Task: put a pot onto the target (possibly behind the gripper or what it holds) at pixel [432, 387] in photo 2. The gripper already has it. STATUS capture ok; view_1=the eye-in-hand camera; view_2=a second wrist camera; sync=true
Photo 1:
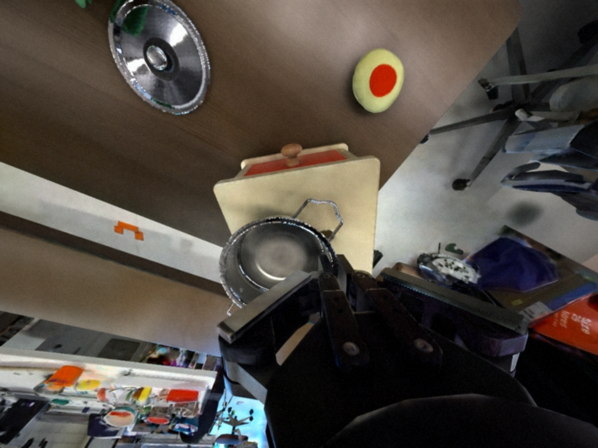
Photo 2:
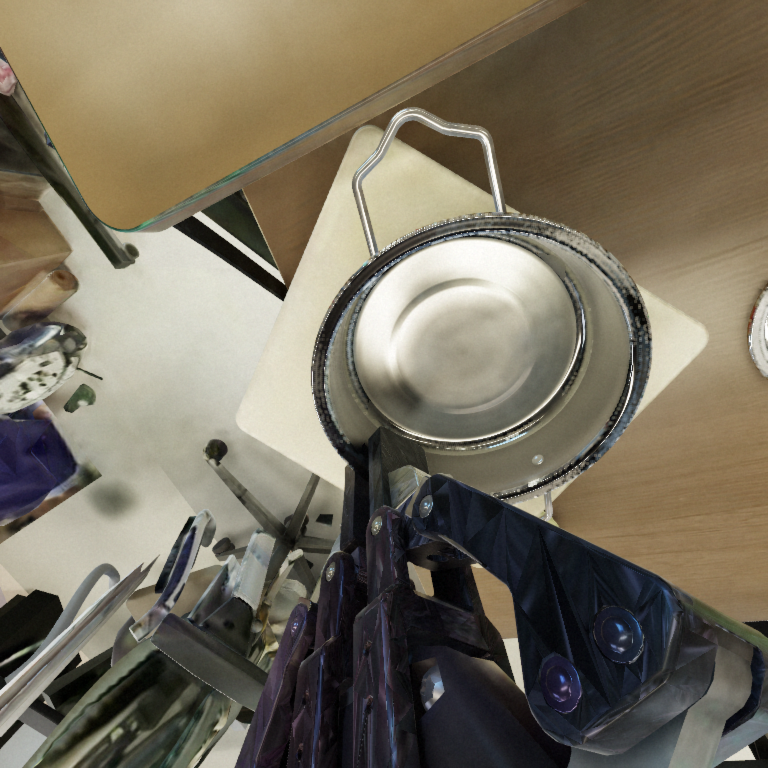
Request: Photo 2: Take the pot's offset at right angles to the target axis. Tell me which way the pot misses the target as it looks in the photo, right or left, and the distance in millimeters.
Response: Right, 8.8 millimeters
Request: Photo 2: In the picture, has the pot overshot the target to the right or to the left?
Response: It has overshot to the right.
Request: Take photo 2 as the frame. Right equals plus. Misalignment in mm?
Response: 8.8 mm
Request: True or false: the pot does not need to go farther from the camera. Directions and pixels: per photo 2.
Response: False
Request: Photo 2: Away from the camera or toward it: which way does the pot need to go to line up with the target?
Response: away
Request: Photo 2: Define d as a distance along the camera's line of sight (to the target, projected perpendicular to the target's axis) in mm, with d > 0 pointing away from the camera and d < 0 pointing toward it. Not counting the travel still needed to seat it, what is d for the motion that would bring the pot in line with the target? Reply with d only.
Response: 23.8
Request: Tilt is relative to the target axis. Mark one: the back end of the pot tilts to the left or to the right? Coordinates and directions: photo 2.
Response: right
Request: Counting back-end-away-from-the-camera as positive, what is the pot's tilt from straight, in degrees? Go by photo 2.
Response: 6 degrees
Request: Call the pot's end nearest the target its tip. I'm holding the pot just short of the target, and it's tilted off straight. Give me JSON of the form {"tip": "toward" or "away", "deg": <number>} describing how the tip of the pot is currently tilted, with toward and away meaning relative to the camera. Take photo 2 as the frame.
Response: {"tip": "toward", "deg": 6}
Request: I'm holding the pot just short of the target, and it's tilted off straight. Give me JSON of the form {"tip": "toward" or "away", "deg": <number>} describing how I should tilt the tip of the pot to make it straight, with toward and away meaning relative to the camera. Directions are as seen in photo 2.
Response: {"tip": "away", "deg": 6}
